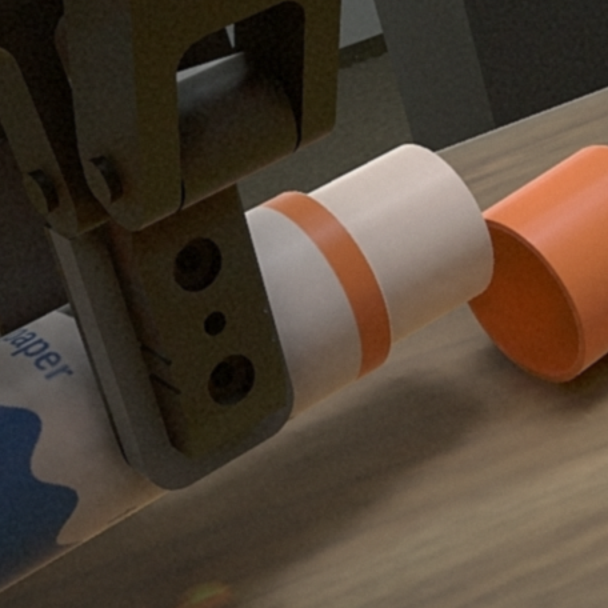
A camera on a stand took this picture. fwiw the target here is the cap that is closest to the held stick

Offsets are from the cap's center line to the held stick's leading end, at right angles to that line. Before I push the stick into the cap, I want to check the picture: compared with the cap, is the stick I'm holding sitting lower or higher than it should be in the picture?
higher
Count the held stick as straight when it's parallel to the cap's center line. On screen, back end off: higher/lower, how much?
Higher, 3°
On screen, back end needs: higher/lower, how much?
Lower, 3°
